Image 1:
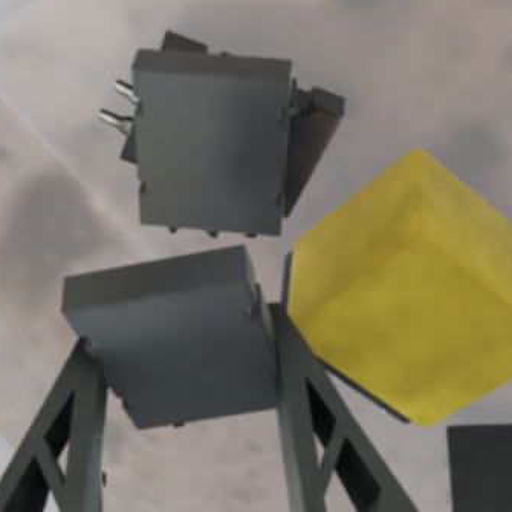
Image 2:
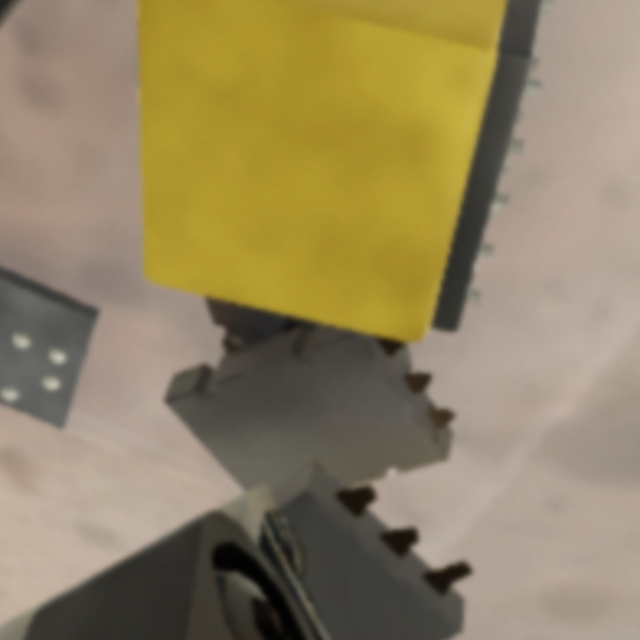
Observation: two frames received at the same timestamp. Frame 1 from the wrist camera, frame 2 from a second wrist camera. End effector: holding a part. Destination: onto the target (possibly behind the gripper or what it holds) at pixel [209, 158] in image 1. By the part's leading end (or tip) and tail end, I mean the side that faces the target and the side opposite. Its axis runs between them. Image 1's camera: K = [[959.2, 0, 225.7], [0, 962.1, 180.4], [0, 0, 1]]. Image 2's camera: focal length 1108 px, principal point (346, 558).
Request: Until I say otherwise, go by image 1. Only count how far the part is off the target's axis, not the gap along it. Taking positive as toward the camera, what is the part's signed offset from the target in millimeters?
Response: -5.3 mm
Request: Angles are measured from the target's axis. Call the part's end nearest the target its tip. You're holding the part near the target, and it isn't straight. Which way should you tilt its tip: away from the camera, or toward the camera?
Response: away
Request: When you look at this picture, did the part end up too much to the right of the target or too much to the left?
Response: right
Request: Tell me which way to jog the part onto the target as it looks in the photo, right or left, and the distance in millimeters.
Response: Left, 1.4 millimeters
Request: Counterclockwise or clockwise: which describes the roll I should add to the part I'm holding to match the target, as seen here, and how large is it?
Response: Clockwise, 14.2°.
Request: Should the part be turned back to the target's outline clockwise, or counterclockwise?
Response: clockwise
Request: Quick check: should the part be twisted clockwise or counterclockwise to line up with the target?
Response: clockwise
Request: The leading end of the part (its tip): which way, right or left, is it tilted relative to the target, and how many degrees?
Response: Left, 10.3°
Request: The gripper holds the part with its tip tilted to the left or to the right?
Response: The tip is tilted to the left.
